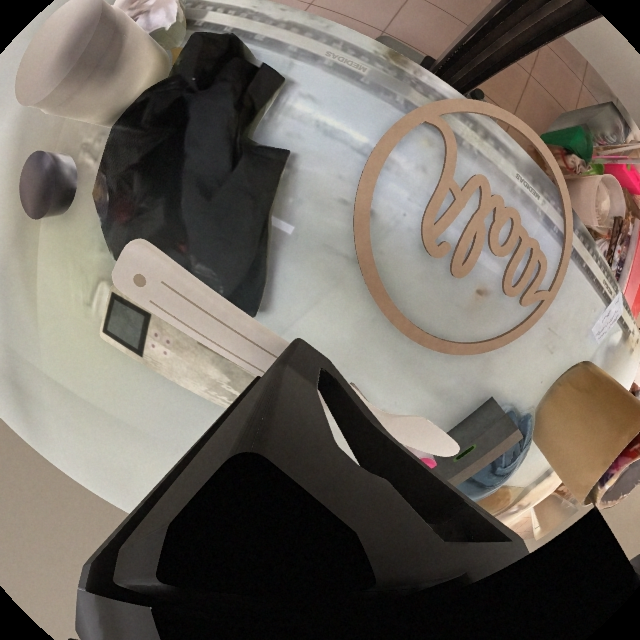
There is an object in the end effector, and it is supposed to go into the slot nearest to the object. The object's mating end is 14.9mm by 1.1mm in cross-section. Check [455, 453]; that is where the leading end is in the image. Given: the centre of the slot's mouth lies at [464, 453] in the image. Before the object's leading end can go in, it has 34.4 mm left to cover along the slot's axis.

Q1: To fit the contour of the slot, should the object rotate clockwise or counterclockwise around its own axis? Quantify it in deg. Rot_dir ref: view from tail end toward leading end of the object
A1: counterclockwise, 5°

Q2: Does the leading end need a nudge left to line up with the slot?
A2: yes

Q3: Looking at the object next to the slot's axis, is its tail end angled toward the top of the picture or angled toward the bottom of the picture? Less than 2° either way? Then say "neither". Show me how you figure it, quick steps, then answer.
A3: Leading end at [455, 453]
50 mm back along its center line: [421, 436]
If it were straight, that would be at [421, 433]
The difference has a component of 2.3 px toward the bottom of the picture
At about 1.78 px/mm, that's 2.3 / 1.78 = 1.3 mm
Its tail end leans asin(1.3 / 50) = 1° that way, so its leading end points toward the top of the picture
Final answer: neither

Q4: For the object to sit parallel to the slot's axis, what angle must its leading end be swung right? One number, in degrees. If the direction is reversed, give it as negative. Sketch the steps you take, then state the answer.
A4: Leading end at [455, 453]
50 mm back along its center line: [421, 436]
If it were straight, that would be at [421, 433]
The difference has a component of 0.9 px left
At about 1.88 px/mm, that's 0.9 / 1.88 = 0.5 mm
Its tail end leans asin(0.5 / 50) = 1° that way, so its leading end points right
Final answer: -1

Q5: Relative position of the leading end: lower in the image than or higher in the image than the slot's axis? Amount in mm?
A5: lower, 9.2 mm

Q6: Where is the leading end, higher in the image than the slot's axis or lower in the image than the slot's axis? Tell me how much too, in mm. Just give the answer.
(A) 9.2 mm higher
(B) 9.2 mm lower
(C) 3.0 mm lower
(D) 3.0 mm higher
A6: B

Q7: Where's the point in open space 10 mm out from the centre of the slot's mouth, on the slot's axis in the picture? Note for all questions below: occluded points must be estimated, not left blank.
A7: [460, 450]

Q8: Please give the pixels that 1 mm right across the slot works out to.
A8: 1.3

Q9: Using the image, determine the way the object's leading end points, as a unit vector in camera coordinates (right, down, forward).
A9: [0.70, 0.53, 0.49]

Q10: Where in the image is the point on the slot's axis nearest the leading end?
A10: [448, 442]

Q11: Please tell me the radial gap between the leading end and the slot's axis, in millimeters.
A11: 9.6 mm
